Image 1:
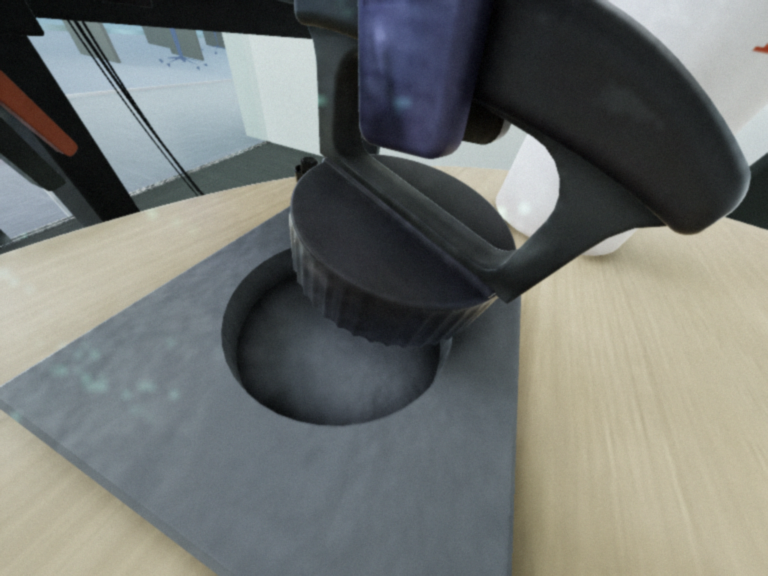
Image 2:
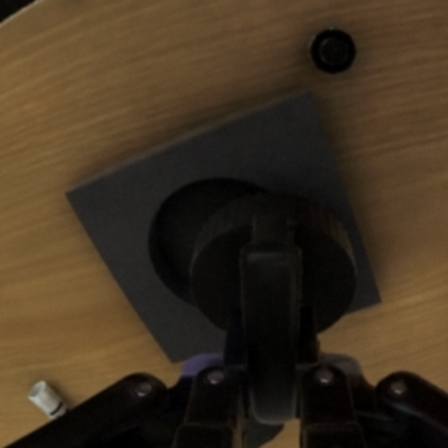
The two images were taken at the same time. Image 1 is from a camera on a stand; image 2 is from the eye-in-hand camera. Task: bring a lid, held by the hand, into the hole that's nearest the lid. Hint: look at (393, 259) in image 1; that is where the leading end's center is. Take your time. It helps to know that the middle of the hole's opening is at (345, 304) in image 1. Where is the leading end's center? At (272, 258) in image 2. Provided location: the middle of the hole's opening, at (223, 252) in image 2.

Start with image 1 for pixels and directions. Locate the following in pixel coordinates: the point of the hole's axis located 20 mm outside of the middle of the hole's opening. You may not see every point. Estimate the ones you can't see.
(347, 259)
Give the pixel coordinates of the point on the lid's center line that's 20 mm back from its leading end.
(409, 213)
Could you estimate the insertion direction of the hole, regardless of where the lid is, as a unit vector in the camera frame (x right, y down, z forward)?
[-0.13, 0.68, 0.72]
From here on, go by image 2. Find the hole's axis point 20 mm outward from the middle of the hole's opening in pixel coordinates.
(219, 275)
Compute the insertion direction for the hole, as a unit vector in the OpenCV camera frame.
[-0.02, -0.38, 0.92]
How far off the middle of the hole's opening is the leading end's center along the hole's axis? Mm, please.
7.7 mm
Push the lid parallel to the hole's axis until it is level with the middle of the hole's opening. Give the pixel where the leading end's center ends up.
(272, 250)
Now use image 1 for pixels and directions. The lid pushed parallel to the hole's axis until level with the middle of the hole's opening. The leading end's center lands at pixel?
(389, 274)
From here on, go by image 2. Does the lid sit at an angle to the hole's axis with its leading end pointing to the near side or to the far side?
Near side
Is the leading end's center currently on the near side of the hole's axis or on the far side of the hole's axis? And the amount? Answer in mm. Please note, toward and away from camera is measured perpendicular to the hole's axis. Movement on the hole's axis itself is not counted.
Near side, 3.5 mm
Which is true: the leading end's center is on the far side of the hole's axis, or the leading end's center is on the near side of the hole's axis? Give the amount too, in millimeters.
Near side, 3.5 mm
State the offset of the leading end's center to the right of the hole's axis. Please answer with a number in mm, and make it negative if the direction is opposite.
22.4
